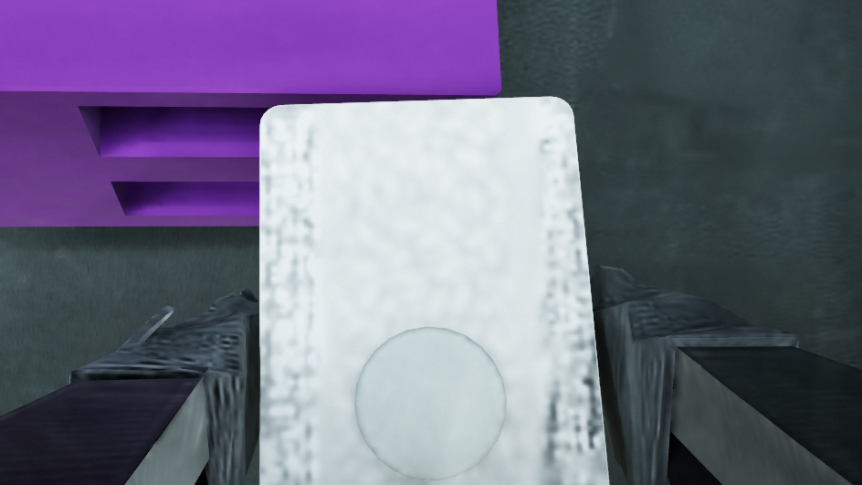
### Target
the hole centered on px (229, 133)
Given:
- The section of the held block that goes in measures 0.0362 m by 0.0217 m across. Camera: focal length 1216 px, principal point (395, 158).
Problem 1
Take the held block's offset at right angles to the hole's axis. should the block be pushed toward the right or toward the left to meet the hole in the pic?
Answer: toward the left
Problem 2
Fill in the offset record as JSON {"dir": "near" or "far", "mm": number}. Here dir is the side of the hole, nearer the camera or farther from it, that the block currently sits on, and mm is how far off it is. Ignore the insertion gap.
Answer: {"dir": "near", "mm": 13.4}
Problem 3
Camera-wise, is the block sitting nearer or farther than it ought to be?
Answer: nearer
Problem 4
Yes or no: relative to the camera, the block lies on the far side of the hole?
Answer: No
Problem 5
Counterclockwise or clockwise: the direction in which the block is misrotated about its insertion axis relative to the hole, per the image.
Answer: counterclockwise
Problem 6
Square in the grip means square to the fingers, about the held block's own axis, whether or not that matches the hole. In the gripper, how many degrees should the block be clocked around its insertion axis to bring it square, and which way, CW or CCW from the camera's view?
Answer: 2° CW
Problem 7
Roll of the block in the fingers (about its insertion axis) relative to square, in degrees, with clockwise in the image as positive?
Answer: -2°
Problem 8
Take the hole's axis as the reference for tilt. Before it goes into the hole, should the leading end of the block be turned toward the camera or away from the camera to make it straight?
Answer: toward
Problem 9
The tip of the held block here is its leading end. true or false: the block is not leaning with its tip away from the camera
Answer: false
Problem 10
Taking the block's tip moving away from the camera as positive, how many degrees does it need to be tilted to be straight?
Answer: -5°
